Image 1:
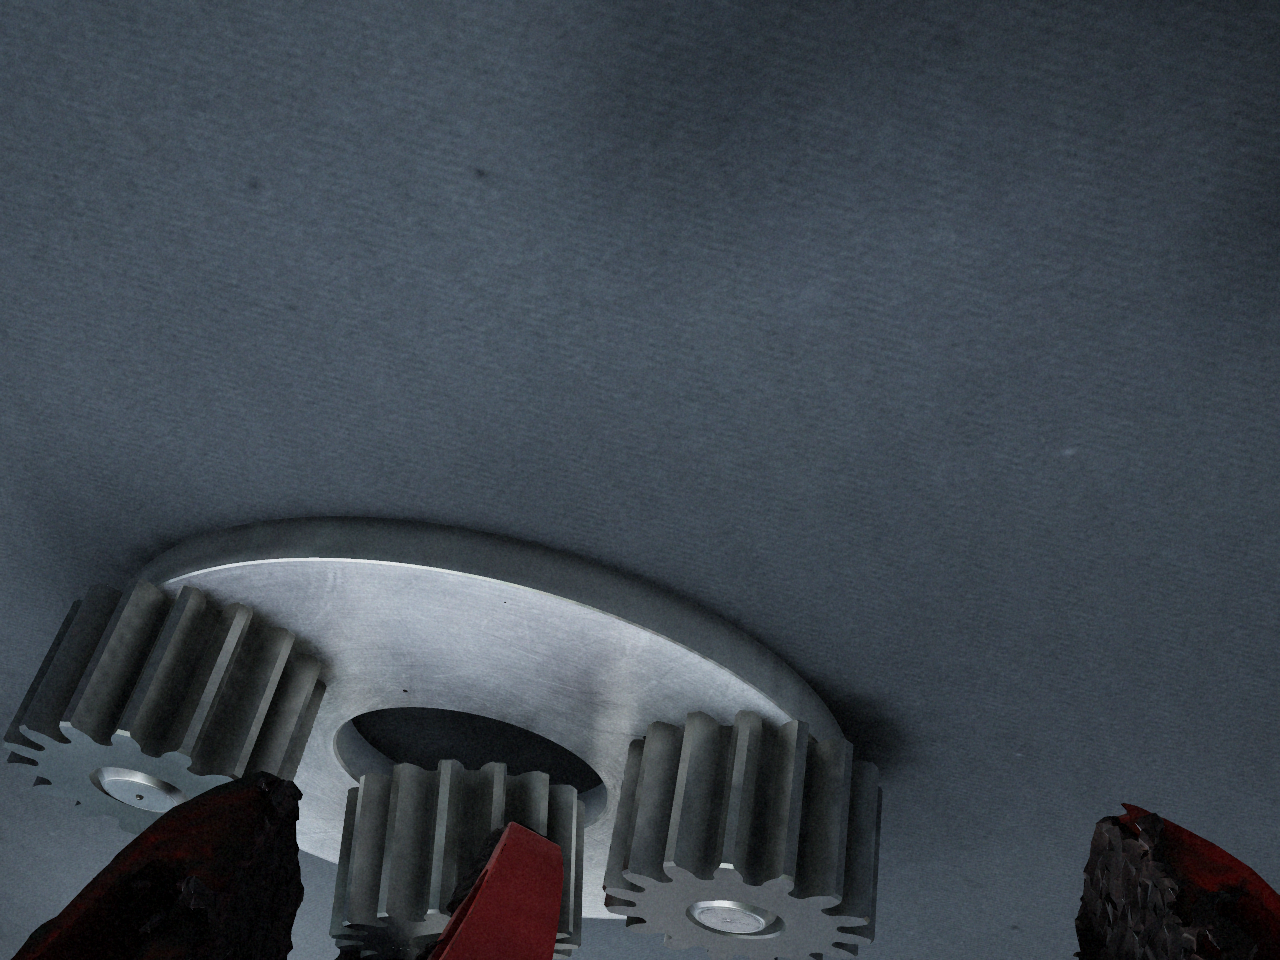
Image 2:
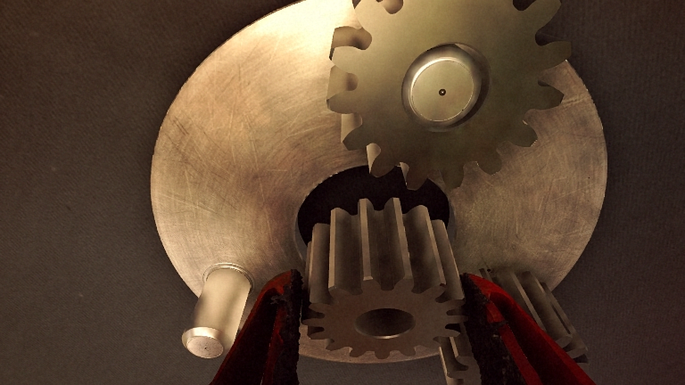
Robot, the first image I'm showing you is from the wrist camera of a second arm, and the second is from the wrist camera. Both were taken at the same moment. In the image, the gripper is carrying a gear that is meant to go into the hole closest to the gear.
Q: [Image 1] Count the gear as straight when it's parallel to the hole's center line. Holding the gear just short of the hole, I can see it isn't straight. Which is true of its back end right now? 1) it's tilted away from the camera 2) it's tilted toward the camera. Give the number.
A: 1
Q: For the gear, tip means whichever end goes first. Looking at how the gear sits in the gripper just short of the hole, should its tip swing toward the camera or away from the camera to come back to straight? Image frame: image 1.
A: Its tip should swing 3° away from the camera.
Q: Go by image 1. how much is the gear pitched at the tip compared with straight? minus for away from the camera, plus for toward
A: +3°
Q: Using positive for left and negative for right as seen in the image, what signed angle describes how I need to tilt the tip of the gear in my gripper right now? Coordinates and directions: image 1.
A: -10°
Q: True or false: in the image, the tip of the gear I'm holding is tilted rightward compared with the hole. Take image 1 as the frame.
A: False
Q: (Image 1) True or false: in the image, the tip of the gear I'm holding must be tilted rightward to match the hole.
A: True
